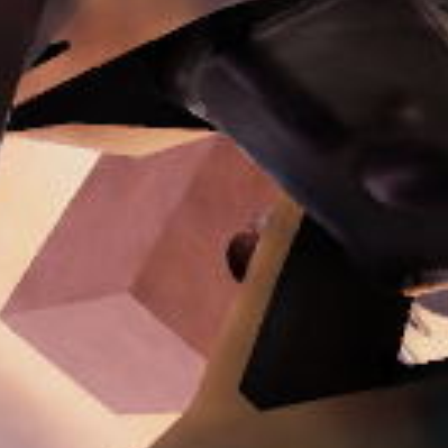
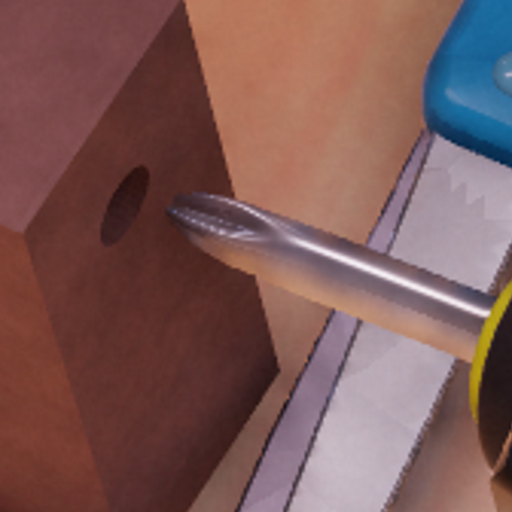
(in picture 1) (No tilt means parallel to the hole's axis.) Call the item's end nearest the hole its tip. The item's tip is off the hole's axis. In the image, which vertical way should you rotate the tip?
Down
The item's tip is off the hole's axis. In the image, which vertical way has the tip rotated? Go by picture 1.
Up
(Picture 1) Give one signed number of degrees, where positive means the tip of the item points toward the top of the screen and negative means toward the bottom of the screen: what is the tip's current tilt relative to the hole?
6
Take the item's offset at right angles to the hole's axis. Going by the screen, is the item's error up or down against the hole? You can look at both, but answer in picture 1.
The error is up on the screen.
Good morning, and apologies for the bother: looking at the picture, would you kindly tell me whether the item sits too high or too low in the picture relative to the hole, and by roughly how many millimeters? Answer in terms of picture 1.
Too high, by 4.6 mm
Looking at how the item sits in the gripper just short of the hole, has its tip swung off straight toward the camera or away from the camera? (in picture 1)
Its tip has swung 8° away from the camera.
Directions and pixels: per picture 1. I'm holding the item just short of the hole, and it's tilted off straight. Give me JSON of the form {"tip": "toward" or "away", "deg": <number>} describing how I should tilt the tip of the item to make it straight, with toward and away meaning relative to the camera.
{"tip": "toward", "deg": 8}
